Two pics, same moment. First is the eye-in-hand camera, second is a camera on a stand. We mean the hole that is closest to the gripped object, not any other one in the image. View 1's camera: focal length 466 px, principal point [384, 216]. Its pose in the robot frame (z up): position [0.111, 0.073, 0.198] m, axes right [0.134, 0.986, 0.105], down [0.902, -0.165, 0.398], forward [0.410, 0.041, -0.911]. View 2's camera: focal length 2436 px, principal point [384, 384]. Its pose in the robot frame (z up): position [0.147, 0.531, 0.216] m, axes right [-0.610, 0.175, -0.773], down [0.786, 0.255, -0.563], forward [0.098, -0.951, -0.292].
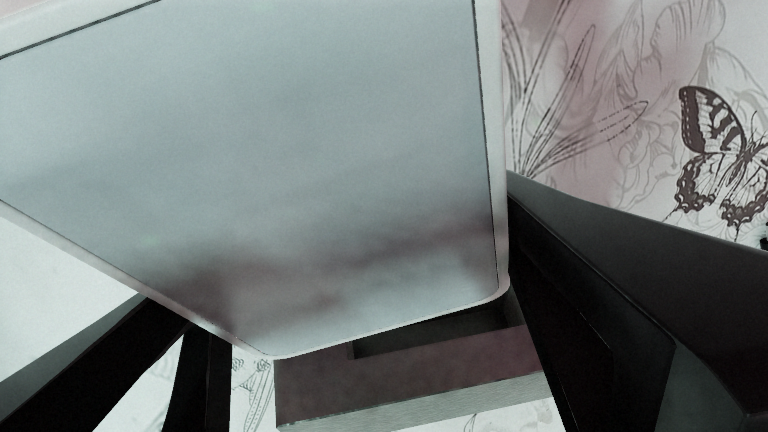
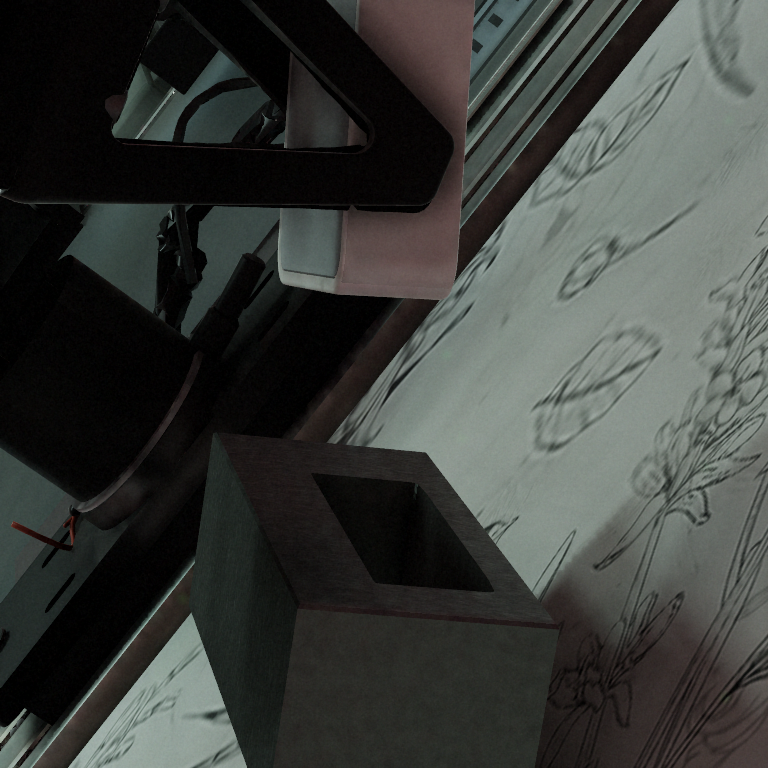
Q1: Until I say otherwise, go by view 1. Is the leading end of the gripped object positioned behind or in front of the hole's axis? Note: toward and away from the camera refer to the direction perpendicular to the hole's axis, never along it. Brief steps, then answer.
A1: View 1: leading end at [378, 294], hole at [435, 310]
View 2: leading end at [360, 292], hole at [398, 529]
Let g be the gap along the axis, d the offset away from view 1's camera, and s the offset to the right in view 1
s ≈ -17.6 mm
In view 1 it looks 3.3 mm out along the axis: 0.42 g + 0.9 d + 0.11 s = 3.3
In view 2 it looks 44.4 mm out along the axis: 0.96 g + 0.02 d - 0.28 s = 44.4
Solving: g = 41.4 mm, d = -13.5 mm
Final answer: In front
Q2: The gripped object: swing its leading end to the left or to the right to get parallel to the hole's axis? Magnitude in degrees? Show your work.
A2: Leading end at [378, 294]
50 mm back along its center line: [311, 195]
If it were straight, that would be at [358, 172]
The difference has a component of 46.2 px to the left
At about 5.34 px/mm, that's 46.2 / 5.34 = 8.7 mm
Its back end leans asin(8.7 / 50) = 10° that way, so its leading end points to the right
Final answer: Left, 10°
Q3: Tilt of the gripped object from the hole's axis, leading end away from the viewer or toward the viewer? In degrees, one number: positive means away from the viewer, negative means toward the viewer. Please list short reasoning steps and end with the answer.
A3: Leading end at [378, 294]
50 mm back along its center line: [311, 195]
If it were straight, that would be at [358, 172]
The difference has a component of 18.0 px toward the viewer
At about 4.12 px/mm, that's 18.0 / 4.12 = 4.4 mm
Its back end leans asin(4.4 / 50) = 5° that way, so its leading end points away from the viewer
Final answer: +5
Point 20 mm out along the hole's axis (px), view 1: [437, 284]
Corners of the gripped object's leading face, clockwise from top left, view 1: [273, 288], [473, 229], [499, 300], [278, 361]
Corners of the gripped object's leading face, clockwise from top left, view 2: [277, 283], [380, 289], [452, 301], [337, 295]
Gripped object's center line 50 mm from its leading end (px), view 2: [375, 34]
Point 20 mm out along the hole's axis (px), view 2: [414, 429]
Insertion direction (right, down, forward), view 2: [-0.15, 0.96, 0.23]
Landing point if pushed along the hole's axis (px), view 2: [328, 493]
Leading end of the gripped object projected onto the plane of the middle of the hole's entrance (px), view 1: [387, 348]
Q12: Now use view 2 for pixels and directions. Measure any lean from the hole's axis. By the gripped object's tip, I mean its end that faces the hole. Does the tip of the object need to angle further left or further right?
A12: Further left
